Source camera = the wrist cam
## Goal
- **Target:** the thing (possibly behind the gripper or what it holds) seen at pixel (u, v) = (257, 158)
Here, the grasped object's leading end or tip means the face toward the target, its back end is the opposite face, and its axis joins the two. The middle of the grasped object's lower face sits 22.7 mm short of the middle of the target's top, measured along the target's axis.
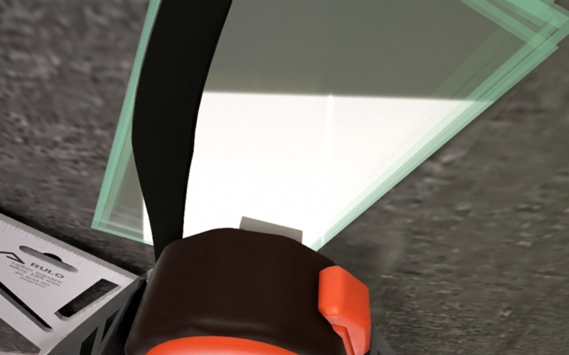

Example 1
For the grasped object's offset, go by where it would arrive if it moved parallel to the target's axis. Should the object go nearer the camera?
No
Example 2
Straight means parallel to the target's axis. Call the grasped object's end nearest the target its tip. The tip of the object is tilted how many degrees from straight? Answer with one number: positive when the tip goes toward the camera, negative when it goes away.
-7°
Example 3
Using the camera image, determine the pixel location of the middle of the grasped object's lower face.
(219, 202)
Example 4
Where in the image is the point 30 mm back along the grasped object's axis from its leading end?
(194, 297)
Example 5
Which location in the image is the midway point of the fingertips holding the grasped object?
(247, 293)
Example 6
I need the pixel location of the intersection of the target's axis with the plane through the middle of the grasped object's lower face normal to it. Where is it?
(248, 216)
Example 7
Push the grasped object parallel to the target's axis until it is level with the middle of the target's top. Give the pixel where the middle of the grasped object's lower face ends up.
(231, 144)
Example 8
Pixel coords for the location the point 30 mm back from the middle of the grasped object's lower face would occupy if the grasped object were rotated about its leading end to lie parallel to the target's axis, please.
(197, 305)
